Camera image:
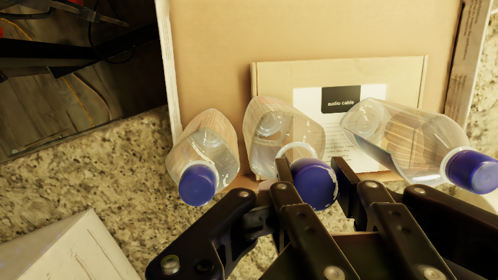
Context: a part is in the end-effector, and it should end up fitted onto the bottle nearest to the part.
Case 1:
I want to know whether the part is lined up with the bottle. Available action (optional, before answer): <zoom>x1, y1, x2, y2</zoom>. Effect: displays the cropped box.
<zoom>270, 140, 370, 240</zoom>
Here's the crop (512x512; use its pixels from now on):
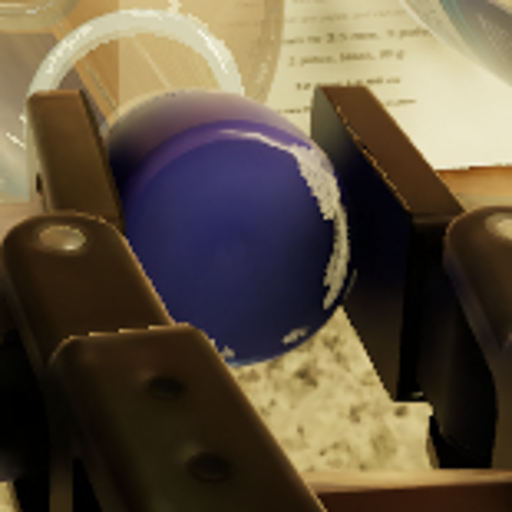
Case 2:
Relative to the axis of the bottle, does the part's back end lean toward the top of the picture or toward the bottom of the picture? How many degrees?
11° up
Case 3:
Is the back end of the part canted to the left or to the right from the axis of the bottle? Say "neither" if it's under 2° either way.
Left
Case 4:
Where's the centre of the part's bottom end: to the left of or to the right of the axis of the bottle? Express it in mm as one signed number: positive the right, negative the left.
0
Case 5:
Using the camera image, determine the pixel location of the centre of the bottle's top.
[168, 168]
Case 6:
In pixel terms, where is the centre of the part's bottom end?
[193, 201]
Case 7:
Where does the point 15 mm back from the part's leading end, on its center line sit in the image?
[221, 233]
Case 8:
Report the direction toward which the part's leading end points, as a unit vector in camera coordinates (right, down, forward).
[0.01, -0.09, 1.00]
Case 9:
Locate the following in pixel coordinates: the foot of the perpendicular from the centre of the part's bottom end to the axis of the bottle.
[192, 203]
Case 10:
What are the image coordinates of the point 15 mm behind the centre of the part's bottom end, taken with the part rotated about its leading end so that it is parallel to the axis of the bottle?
[231, 257]
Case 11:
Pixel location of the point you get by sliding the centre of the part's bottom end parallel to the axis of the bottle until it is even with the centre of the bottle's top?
[169, 167]
